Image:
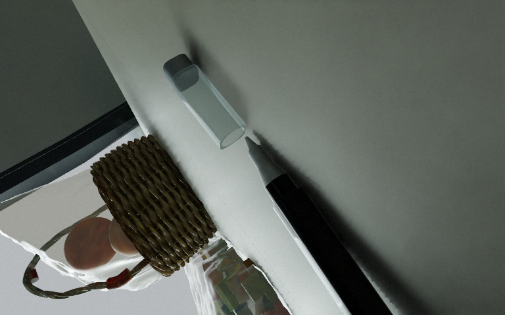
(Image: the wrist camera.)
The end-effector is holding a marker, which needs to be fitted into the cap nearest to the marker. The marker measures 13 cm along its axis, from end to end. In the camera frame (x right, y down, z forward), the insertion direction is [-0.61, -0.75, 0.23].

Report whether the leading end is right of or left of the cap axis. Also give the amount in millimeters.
3 mm right
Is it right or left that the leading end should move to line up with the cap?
left
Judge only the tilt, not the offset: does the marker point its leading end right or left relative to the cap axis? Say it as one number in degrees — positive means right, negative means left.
+5
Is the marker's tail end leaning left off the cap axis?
yes
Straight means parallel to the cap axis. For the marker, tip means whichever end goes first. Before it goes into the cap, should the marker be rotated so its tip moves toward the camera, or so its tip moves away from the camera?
It should be rotated so its tip moves toward the camera.
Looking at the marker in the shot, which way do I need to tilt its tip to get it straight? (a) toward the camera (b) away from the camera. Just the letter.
a
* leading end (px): [245, 136]
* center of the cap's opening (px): [233, 137]
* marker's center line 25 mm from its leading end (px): [290, 201]
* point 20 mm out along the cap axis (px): [272, 185]
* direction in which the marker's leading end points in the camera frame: [-0.54, -0.80, 0.27]
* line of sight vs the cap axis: 71°
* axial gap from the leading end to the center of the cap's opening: 2 mm
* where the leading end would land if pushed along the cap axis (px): [242, 132]
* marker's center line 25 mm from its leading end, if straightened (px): [295, 197]
